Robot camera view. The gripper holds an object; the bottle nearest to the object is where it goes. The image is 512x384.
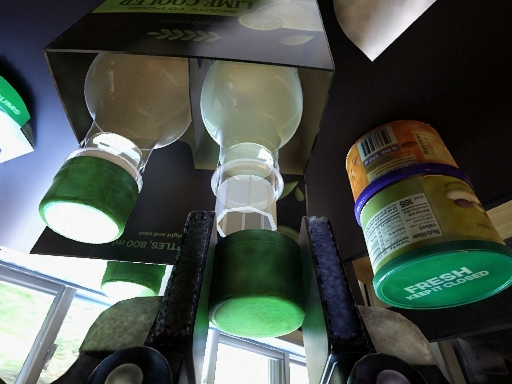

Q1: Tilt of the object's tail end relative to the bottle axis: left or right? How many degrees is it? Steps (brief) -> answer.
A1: Leading end at (257, 258)
10 mm back along its center line: (256, 290)
If it were straight, that would be at (256, 292)
The difference has a component of 0.1 px right
At about 3.84 px/mm, that's 0.1 / 3.84 = 0.0 mm
Its tail end leans asin(0.0 / 10) = 0° that way
So: 0°

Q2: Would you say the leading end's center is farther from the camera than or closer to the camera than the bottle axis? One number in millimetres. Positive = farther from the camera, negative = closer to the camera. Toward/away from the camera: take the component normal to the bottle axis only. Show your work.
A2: Leading end at (257, 258), bottle at (245, 225)
Gap along the axis ≈ 14.4 mm
Pushed straight on, it lands at (258, 217)
Its miss has a component of 9.0 px closer to the camera
Scale that way ≈ 1.85 px/mm
Offset = 9.0 / 1.85 = 4.9 mm
So: -4.9

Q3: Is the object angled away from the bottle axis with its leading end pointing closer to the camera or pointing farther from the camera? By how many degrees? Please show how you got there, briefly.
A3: If it were straight, the object would be seen about 60° from end-on
It's seen about 55° from end-on
Its tail end leans 60 - 55 = 5° closer to the camera, so its leading end points farther from the camera
So: Farther, 5°

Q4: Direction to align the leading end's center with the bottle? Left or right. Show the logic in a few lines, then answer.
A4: Leading end at (257, 258), bottle at (245, 225)
Gap along the axis ≈ 14.4 mm
Pushed straight on, it lands at (258, 217)
Its miss has a component of 12.7 px right
Scale that way ≈ 3.12 px/mm
Offset = 12.7 / 3.12 = 4.1 mm
So: Left

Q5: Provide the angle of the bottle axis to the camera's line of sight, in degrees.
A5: 55°

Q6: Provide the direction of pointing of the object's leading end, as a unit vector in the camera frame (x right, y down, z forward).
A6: [0.02, -0.67, 0.74]
